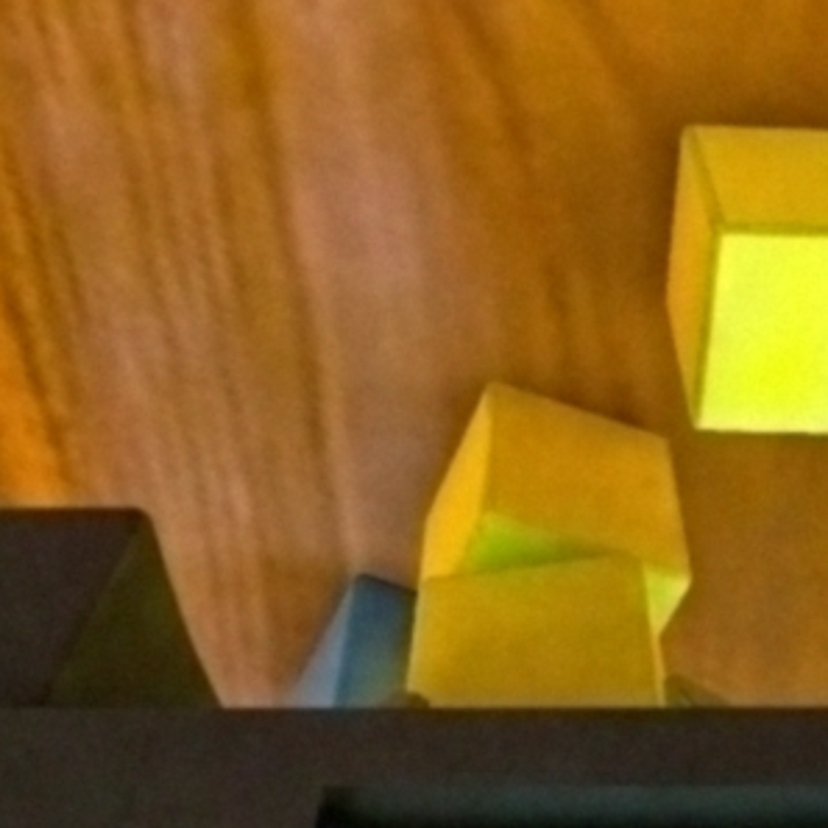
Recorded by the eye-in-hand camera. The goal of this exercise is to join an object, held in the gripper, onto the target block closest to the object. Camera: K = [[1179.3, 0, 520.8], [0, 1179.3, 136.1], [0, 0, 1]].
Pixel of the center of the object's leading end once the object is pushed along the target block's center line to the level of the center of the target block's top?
(550, 641)

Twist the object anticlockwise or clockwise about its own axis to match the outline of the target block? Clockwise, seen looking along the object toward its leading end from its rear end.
clockwise

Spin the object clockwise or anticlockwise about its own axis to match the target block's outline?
clockwise

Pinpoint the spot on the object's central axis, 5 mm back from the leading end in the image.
(550, 679)

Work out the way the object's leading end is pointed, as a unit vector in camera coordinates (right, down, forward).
[0.02, -0.42, 0.91]

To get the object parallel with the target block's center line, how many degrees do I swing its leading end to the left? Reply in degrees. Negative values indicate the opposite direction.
0.6

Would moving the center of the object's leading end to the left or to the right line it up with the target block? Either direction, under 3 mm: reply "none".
none

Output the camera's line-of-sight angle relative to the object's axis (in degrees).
48.0°

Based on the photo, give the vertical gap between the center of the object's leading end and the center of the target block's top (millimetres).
1 mm

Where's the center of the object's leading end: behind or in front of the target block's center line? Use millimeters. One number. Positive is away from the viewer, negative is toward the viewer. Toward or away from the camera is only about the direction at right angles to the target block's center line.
3

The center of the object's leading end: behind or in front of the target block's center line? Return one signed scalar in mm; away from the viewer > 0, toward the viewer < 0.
3

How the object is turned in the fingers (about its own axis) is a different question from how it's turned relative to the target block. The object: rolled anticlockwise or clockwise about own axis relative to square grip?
anticlockwise

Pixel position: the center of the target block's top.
(548, 626)

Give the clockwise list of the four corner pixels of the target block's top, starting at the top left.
(482, 512), (697, 578), (607, 729), (405, 671)
